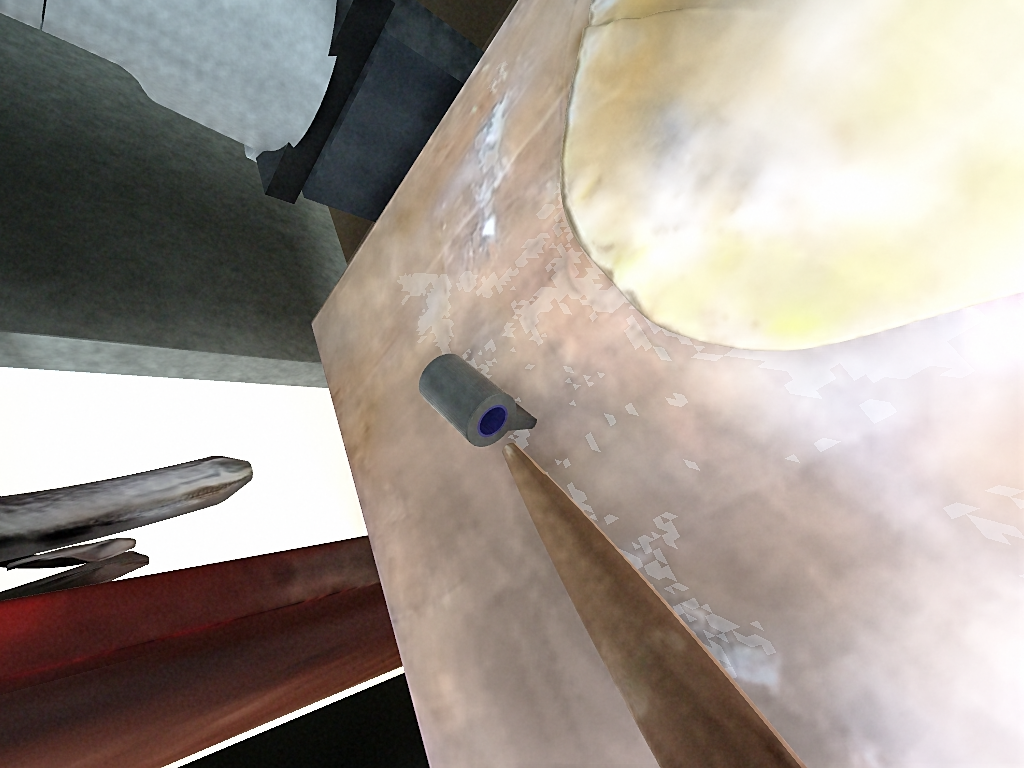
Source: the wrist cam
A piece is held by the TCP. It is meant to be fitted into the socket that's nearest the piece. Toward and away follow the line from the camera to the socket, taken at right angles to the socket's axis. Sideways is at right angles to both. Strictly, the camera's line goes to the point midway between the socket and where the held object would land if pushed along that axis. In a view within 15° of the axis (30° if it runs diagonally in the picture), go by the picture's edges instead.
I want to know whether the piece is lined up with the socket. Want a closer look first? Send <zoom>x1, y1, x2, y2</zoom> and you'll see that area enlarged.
<zoom>460, 400, 610, 550</zoom>
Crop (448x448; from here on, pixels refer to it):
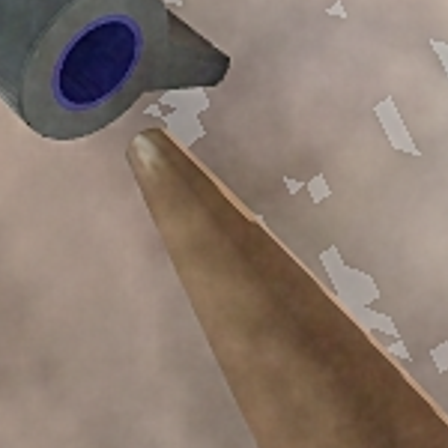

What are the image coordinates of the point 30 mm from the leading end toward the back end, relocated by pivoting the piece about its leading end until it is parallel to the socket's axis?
(308, 285)

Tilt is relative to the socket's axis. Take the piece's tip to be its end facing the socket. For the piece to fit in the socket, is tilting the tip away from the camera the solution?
No

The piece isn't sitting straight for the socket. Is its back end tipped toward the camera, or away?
Toward

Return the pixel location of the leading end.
(144, 140)

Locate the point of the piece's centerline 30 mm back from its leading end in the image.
(264, 313)

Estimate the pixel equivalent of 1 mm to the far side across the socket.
4.8

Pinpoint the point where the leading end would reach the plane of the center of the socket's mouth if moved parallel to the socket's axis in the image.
(88, 90)

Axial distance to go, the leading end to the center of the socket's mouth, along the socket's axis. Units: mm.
12.1 mm

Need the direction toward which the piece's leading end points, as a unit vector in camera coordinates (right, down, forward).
[-0.45, -0.55, 0.70]

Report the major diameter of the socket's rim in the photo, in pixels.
96 px

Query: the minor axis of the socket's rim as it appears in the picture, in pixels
59 px

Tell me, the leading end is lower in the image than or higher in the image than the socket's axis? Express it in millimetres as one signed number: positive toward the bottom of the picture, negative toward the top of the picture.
3.5

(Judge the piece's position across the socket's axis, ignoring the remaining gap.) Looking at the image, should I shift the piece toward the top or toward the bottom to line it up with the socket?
Shift it toward the top of the image.
